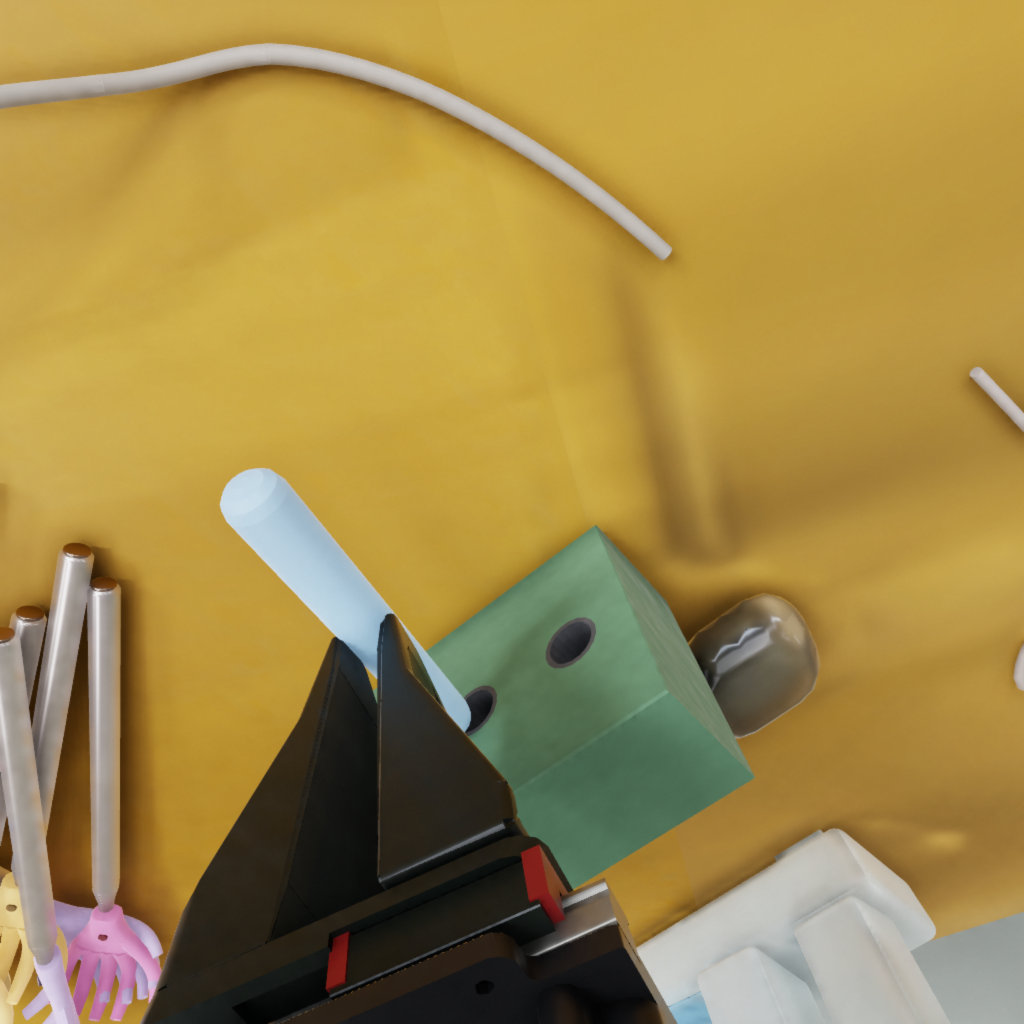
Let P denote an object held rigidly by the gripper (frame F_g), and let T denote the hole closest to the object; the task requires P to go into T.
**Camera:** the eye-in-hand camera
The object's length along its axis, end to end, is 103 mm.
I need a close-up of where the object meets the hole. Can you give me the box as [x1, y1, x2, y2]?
[390, 660, 540, 810]
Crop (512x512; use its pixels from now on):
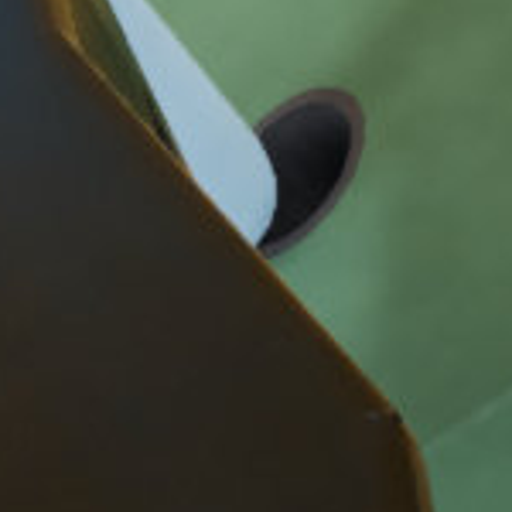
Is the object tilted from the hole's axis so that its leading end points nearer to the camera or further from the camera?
Further
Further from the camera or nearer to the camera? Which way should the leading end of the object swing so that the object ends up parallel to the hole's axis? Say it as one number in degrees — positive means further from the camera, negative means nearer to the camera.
-21.4
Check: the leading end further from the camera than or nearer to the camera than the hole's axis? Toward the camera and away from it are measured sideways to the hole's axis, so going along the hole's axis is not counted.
Nearer
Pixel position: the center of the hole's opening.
(286, 173)
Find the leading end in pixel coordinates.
(211, 212)
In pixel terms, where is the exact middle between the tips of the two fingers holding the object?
(3, 27)
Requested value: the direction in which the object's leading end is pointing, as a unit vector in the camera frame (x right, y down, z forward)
[0.33, 0.63, 0.71]
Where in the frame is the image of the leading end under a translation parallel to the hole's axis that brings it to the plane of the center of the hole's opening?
(254, 245)
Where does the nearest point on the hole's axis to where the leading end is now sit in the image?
(244, 139)
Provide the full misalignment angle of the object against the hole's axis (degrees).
22.3
